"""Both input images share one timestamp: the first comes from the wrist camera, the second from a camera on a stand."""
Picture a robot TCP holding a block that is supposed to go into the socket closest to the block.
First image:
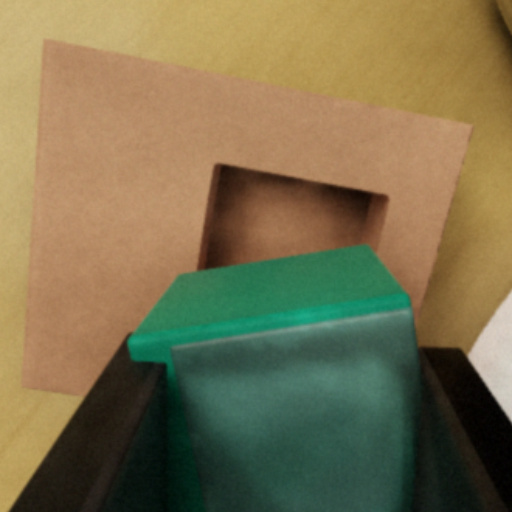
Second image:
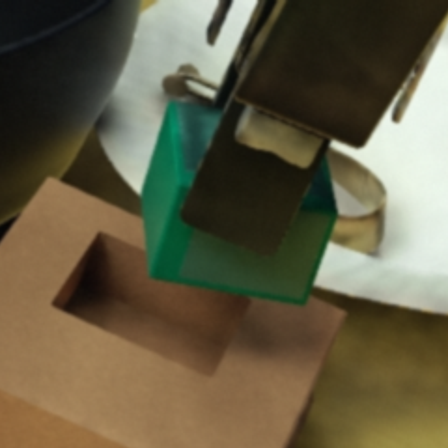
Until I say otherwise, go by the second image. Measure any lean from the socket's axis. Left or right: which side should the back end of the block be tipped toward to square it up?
Right
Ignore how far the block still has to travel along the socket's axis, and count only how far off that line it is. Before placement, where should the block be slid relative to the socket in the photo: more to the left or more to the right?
It should be slid more to the left.
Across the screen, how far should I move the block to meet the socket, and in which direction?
9.2 mm to the left
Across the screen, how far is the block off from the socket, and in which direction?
9.2 mm to the right
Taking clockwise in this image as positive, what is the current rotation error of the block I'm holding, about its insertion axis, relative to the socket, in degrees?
-20°
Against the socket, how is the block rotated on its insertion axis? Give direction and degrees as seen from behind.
Anticlockwise 20°
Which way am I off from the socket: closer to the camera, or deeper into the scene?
Deeper into the scene.
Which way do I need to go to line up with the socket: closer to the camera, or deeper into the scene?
Closer to the camera.
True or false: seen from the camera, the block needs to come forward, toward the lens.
True
